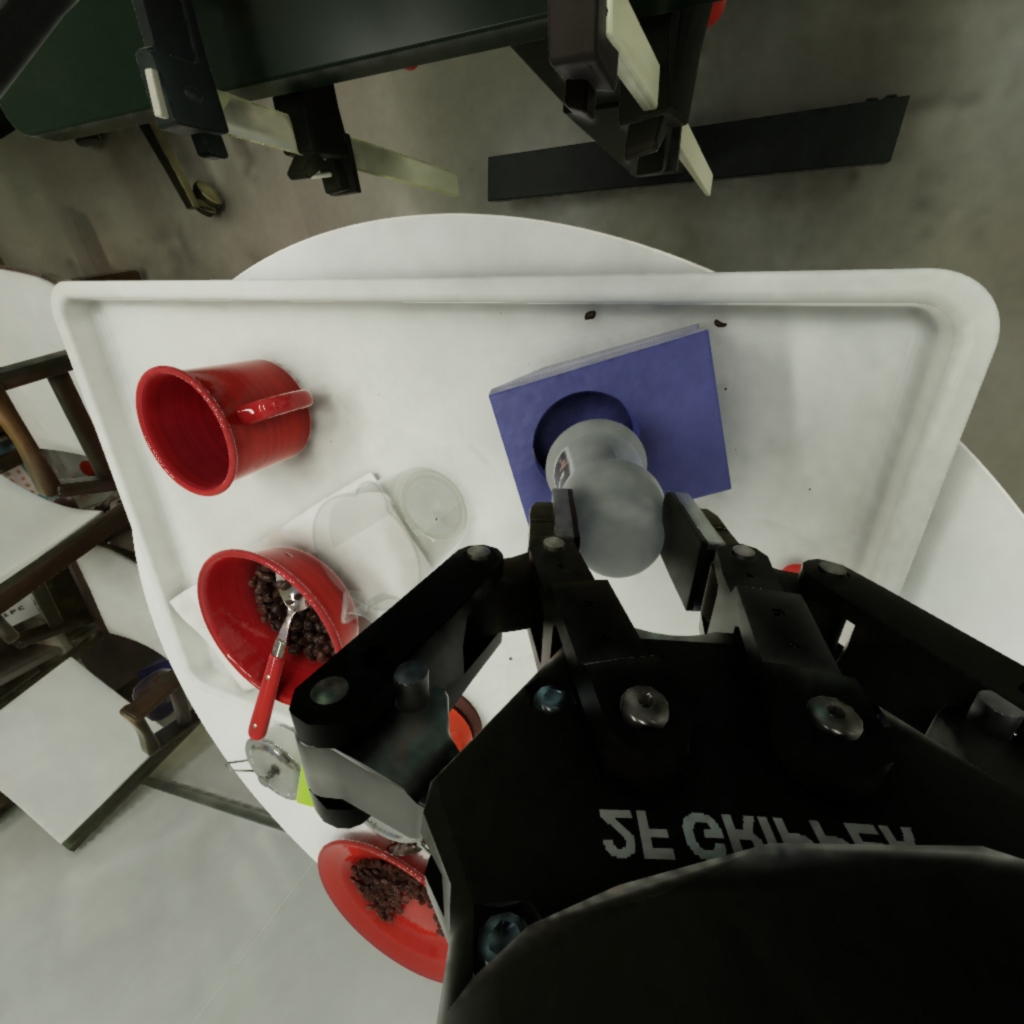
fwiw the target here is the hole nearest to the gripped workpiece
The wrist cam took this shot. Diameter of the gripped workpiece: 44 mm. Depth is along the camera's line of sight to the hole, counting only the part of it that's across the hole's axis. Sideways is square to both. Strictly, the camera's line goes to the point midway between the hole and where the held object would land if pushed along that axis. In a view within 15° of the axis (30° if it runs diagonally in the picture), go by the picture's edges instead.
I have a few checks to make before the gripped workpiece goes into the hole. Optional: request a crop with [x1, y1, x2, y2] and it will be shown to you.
[410, 340, 670, 600]
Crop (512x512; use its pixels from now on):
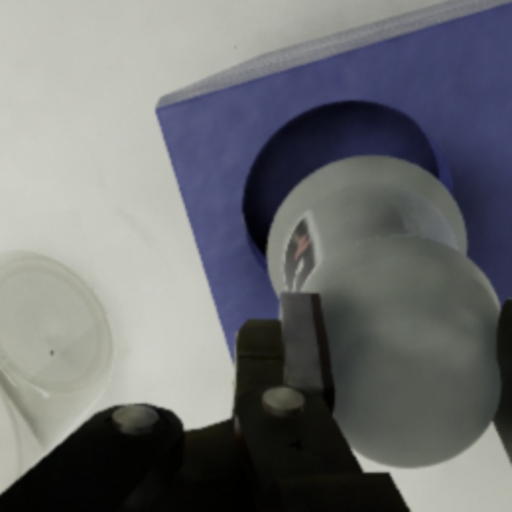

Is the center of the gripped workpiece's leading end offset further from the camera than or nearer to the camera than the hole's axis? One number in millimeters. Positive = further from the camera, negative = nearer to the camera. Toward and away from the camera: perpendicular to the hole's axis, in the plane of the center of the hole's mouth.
7.5

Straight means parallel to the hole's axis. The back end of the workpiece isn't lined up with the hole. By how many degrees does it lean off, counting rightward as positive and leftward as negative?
-3°

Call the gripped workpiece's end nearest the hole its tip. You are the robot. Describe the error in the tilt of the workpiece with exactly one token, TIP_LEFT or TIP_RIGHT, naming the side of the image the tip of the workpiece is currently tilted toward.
TIP_RIGHT

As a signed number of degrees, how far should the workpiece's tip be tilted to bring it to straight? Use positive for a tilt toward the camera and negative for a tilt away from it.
-3°

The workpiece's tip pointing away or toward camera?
toward

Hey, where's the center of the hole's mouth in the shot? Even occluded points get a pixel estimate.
(347, 208)

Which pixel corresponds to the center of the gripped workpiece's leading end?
(365, 250)

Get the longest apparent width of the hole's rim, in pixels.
215 px

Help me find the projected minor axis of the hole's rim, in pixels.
203 px

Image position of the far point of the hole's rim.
(392, 295)

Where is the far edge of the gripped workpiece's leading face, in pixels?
(405, 328)

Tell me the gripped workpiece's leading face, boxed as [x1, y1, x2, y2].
[267, 154, 464, 338]

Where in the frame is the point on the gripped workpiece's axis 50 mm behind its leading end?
(397, 346)

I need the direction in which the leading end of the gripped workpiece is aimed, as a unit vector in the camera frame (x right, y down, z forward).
[0.04, -0.43, 0.90]

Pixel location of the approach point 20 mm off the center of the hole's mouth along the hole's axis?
(359, 230)

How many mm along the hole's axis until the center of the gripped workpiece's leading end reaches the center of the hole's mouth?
11.1 mm

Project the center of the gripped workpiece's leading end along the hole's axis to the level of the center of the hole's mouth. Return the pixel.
(358, 237)

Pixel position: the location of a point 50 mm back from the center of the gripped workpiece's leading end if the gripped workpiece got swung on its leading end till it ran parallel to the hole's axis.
(404, 327)

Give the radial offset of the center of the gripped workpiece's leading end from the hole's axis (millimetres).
7.5 mm
